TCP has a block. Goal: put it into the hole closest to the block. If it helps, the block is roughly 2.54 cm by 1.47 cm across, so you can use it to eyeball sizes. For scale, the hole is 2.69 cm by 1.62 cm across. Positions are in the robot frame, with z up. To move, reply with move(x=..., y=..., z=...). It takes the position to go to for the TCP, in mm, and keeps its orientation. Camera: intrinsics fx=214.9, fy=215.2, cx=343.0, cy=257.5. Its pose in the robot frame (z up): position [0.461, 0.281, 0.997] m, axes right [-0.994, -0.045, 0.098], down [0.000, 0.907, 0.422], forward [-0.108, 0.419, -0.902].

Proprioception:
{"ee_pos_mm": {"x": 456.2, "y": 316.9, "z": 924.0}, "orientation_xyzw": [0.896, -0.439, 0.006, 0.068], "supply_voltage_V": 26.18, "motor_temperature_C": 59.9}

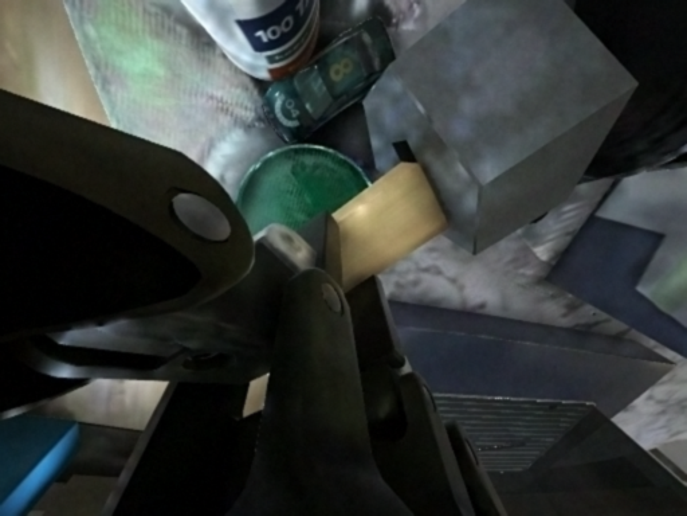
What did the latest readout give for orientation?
[0.896, -0.439, 0.006, 0.068]
